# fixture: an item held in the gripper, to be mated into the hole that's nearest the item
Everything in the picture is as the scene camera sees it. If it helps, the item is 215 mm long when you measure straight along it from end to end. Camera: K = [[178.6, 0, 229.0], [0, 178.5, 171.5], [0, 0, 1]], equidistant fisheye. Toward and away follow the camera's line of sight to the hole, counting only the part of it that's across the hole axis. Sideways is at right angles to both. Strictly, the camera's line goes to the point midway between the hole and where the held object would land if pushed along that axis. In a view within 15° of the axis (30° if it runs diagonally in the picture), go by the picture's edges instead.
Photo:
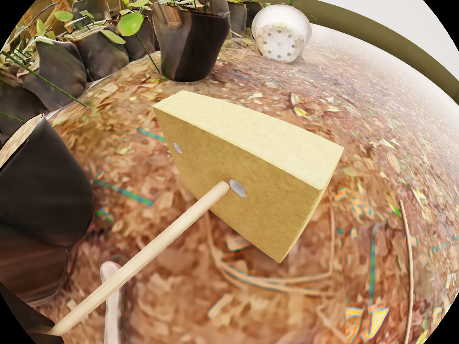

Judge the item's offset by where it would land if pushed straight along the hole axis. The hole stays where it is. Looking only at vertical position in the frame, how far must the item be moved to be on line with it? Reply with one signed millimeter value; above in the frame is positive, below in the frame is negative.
-4.7 mm
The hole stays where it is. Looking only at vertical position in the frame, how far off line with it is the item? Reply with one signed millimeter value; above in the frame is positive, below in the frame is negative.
+4.7 mm
